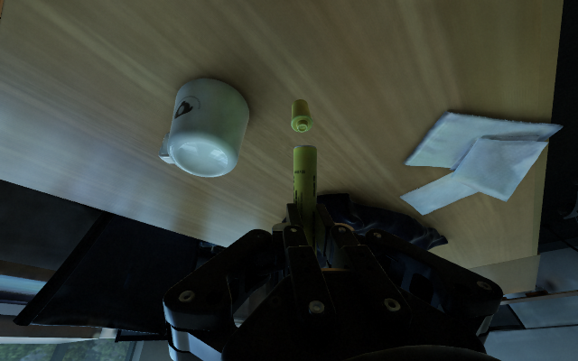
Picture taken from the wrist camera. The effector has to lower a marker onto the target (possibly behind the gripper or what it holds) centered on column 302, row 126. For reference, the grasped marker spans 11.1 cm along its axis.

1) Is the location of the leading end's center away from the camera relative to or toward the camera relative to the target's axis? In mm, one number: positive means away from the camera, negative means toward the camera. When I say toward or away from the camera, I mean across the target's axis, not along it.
0
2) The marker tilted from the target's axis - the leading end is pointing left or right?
right
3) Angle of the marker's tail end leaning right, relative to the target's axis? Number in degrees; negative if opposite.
-7
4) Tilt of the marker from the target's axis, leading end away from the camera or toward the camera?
toward
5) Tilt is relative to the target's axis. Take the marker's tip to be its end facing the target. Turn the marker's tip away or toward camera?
away
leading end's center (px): (305, 148)
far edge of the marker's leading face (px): (306, 151)
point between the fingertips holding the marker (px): (304, 215)
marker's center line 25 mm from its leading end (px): (305, 179)
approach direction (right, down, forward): [-0.05, -0.80, 0.60]
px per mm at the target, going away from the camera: 0.9
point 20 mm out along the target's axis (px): (304, 143)
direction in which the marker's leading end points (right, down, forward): [0.01, -0.99, 0.13]
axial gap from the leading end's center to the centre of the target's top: 24 mm
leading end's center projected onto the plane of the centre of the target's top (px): (302, 127)
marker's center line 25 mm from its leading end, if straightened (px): (308, 173)
